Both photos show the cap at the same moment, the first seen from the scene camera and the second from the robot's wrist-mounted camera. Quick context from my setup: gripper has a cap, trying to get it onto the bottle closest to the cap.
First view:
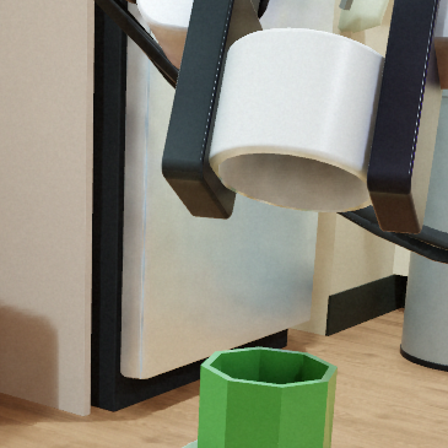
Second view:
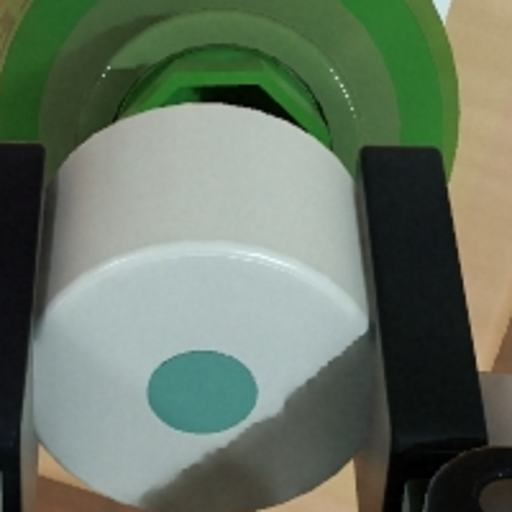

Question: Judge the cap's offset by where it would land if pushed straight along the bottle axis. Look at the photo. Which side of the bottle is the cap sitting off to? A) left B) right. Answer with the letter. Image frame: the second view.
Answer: A
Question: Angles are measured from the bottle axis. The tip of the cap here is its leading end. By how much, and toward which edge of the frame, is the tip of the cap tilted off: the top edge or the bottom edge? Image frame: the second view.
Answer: 27° toward the top edge
